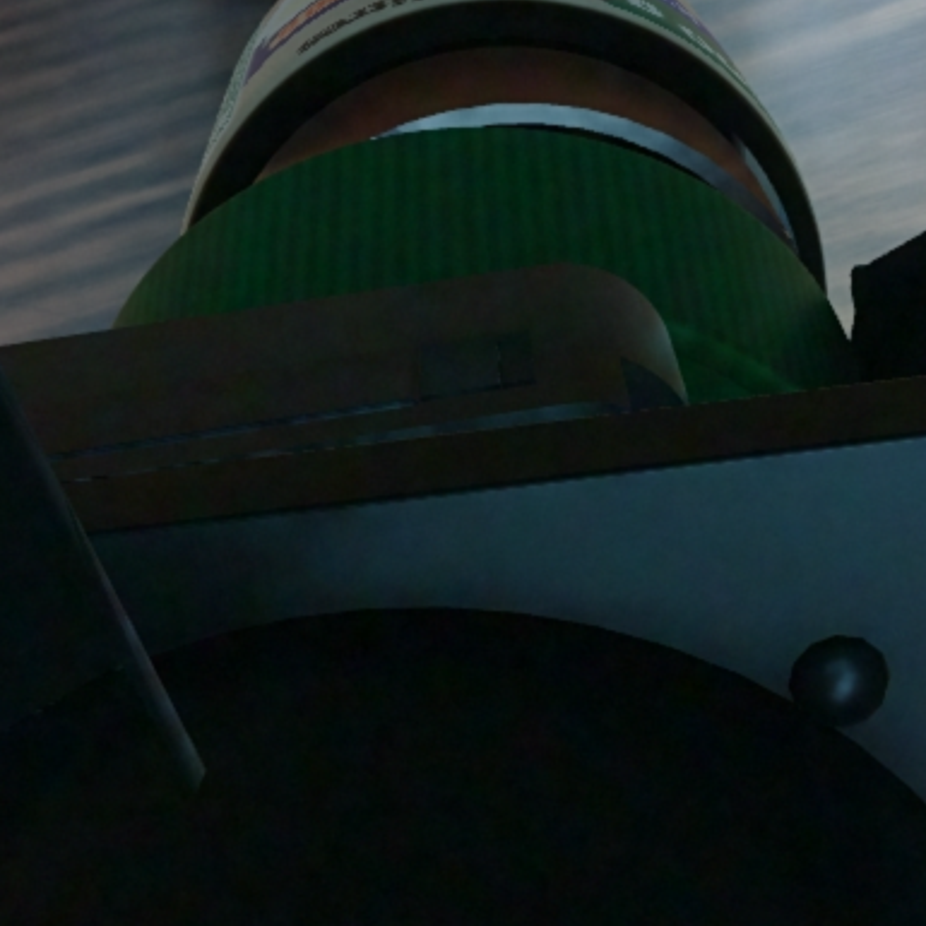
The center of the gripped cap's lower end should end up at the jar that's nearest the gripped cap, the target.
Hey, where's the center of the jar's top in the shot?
[518, 420]
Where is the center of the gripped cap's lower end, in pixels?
[477, 476]
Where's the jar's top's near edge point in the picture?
[481, 102]
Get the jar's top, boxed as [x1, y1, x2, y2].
[191, 103, 835, 696]
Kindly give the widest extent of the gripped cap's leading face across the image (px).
784 px
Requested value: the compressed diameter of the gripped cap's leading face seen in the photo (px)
621 px
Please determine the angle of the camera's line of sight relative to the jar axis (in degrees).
24°
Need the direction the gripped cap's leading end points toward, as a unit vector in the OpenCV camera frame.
[-0.05, -0.62, 0.78]
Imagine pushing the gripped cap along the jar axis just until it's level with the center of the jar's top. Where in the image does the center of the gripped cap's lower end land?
[473, 429]
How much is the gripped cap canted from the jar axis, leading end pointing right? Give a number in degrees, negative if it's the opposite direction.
2
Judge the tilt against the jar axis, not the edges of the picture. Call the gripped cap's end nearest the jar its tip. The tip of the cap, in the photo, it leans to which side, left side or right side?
right
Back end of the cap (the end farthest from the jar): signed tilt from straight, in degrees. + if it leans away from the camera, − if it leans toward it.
12°
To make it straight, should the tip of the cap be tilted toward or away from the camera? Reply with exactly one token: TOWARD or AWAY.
AWAY
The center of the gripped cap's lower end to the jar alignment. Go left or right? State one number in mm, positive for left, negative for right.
-4.2
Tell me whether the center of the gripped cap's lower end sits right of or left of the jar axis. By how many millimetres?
Left, 4.2 mm
